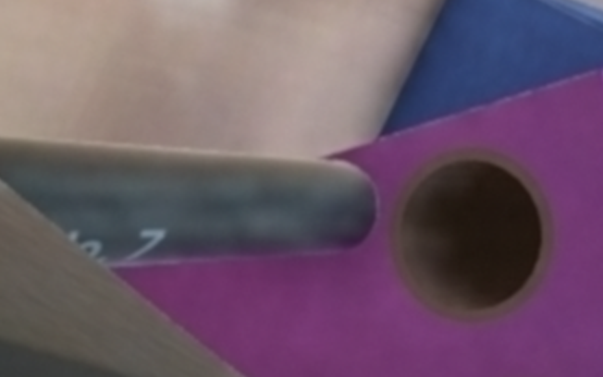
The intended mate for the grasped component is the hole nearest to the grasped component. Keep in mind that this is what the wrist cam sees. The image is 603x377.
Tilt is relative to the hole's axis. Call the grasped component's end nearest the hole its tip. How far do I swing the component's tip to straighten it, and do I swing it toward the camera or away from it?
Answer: 2°, toward the camera

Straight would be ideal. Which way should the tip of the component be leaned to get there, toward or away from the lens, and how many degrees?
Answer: Toward the lens, 2°

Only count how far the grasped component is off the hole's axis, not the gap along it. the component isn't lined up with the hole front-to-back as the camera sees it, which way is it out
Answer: back, away from the camera

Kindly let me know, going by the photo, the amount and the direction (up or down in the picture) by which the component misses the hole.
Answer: Up, 2.4 mm
